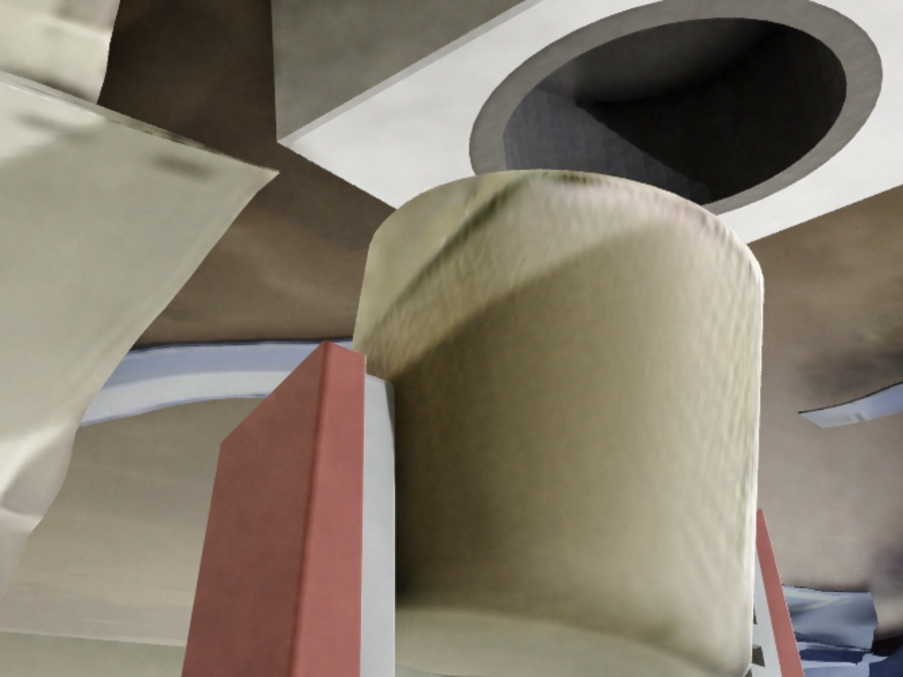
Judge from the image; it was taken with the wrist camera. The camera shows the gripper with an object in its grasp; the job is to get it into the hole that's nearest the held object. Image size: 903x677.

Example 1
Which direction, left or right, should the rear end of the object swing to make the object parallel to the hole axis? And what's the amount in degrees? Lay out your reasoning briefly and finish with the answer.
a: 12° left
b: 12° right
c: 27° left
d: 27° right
Leading end at [561, 271]
30 mm back along its center line: [530, 571]
If it were straight, that would be at [604, 574]
The difference has a component of 71.0 px left
At about 11.35 px/mm, that's 71.0 / 11.35 = 6.3 mm
Its rear end leans asin(6.3 / 30) = 12° that way, so its leading end points right
Final answer: b
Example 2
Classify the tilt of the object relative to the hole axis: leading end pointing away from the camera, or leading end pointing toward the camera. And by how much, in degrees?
away, 4°
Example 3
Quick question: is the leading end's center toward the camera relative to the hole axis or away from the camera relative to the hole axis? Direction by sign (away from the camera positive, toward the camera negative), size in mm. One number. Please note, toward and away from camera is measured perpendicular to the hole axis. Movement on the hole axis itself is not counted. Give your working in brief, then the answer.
Leading end at [561, 271], hole at [670, 130]
Gap along the axis ≈ 22.6 mm
Pushed straight in, it lands at [535, 79]
Its miss has a component of 77.0 px toward the camera
Scale that way ≈ 5.18 px/mm
Offset = 77.0 / 5.18 = 14.9 mm
Final answer: -14.9
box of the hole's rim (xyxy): [501, 17, 847, 216]
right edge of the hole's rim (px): [846, 95]
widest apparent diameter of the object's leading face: 393 px
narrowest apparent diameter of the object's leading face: 191 px
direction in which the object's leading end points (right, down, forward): [0.14, -0.92, 0.37]
